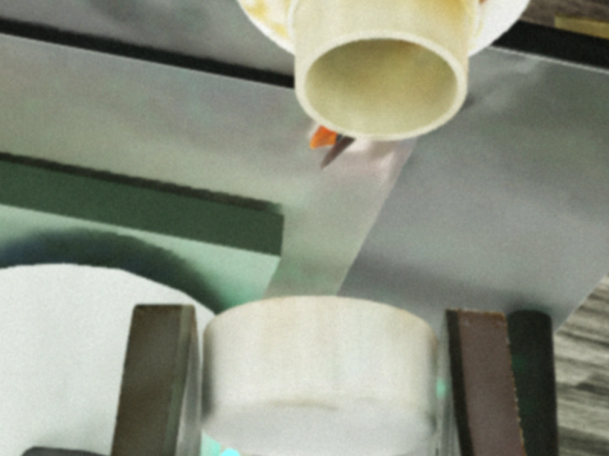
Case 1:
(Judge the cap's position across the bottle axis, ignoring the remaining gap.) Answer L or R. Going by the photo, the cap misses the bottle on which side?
L
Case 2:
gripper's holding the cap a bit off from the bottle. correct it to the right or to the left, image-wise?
to the right
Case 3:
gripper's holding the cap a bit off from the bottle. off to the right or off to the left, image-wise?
to the left
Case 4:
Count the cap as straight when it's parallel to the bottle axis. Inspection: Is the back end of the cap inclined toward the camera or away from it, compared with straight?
The back end is inclined 8° away from the camera.
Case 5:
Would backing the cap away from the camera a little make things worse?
Yes
